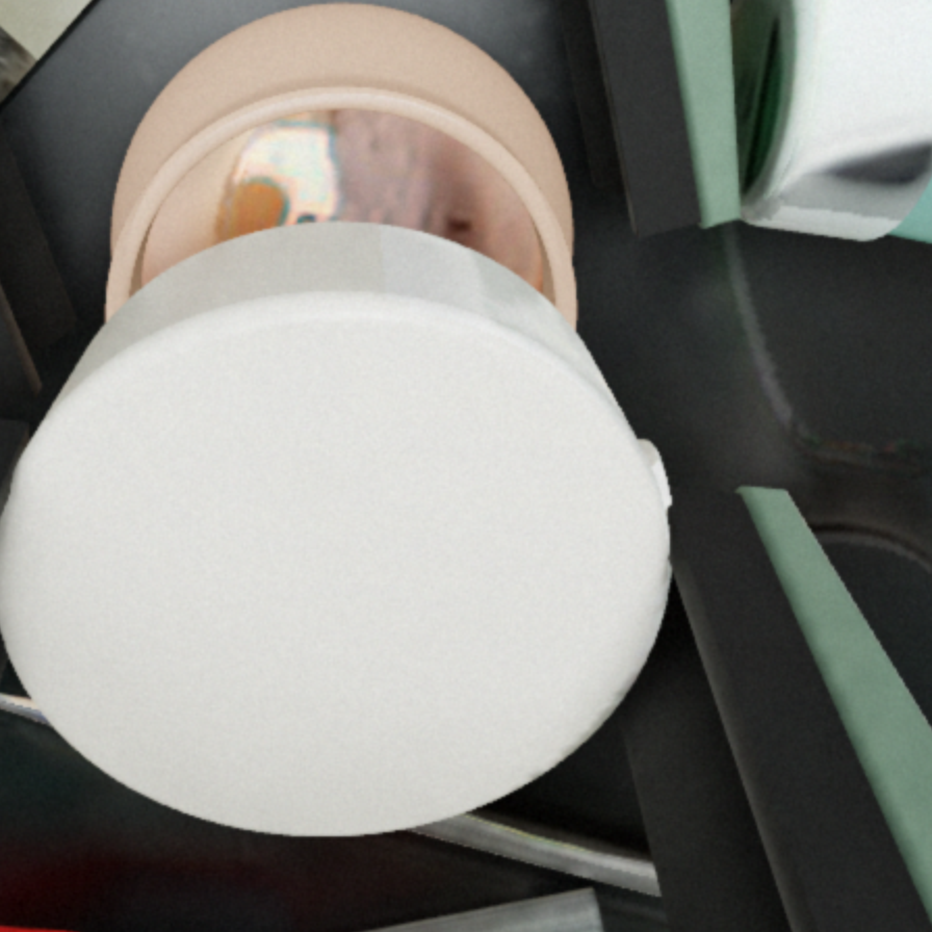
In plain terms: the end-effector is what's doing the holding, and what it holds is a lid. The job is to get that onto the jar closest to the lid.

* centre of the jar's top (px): [344, 322]
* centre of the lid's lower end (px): [339, 474]
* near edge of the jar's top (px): [347, 84]
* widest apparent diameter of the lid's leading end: 560 px
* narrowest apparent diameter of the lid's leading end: 462 px
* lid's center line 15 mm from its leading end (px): [337, 582]
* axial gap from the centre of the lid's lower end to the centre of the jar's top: 6.3 mm
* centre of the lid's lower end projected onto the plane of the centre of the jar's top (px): [340, 445]
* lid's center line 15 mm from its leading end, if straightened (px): [338, 558]
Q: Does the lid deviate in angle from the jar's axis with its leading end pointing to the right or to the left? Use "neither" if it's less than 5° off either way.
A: neither
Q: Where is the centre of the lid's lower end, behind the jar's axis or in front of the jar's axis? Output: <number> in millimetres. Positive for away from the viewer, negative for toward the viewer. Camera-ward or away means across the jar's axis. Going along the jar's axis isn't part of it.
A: 13.9
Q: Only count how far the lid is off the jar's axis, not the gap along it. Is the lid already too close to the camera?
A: No
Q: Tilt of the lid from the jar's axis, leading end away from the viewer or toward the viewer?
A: toward
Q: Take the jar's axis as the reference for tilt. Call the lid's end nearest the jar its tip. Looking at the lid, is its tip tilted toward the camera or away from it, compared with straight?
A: toward
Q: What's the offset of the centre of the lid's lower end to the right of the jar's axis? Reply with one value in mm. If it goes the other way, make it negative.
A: -0.3
